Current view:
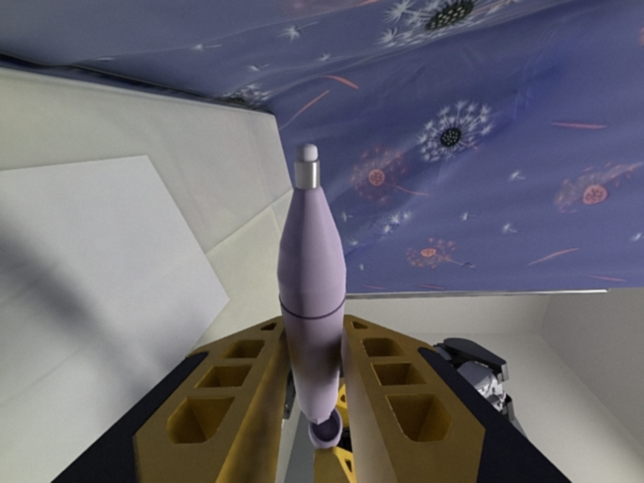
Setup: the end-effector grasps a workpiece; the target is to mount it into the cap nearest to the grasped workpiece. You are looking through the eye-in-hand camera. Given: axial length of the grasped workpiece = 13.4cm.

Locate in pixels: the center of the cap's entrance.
(325, 422)

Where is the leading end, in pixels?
(317, 405)

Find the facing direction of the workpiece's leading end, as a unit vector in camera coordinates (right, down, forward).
[0.01, 0.85, 0.53]

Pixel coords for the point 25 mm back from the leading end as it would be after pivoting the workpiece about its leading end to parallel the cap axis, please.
(319, 383)

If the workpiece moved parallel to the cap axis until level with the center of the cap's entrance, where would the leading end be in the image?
(316, 424)

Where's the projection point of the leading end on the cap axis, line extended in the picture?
(328, 403)

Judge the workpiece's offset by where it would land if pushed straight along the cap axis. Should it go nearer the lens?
No

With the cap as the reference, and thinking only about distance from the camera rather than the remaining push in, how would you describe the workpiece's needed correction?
Further from the camera

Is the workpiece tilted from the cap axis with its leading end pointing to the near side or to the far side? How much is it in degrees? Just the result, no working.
1 degree to the far side

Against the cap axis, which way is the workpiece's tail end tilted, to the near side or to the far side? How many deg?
1 degree to the near side

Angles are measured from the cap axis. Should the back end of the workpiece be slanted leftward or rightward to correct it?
It should be slanted rightward.

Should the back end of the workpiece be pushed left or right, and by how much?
Right, 3°

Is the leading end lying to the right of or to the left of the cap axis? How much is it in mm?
5.8 mm left

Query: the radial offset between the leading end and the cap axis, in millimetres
6.1
